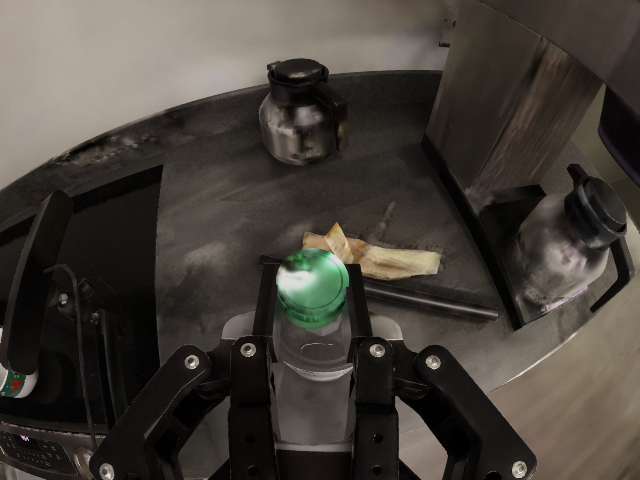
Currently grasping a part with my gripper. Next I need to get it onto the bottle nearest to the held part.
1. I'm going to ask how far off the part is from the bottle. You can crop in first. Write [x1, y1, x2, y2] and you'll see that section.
[250, 250, 370, 370]
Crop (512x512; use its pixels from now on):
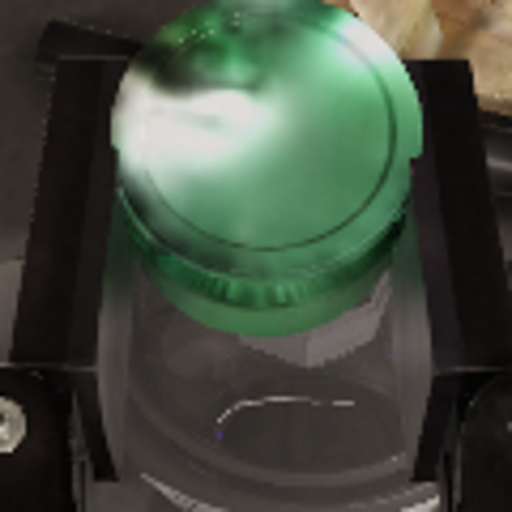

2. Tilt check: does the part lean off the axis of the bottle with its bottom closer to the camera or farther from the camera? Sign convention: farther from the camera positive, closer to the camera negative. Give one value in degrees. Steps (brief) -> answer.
If it were straight, the part would be seen about 20° from end-on
It's seen about 20° from end-on
Its upper end leans 20 - 20 = 0°
Answer: 0

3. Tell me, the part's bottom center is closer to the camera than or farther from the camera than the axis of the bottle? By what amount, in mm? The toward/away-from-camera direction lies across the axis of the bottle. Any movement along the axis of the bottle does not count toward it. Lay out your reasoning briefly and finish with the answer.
Bottom at (263, 200), bottle at (305, 244)
Gap along the axis ≈ 24.8 mm
Pushed straight on, it lands at (269, 267)
Its miss has a component of 21.4 px closer to the camera
Scale that way ≈ 7.46 px/mm
Offset = 21.4 / 7.46 = 2.9 mm
Answer: closer, 2.9 mm

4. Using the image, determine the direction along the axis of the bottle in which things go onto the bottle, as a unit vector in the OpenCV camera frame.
[0.00, 0.52, 0.85]

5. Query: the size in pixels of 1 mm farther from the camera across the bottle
7.4

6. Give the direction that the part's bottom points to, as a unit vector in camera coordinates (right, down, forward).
[-0.03, 0.53, 0.85]

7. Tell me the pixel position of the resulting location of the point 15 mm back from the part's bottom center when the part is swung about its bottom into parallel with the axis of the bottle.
(259, 147)
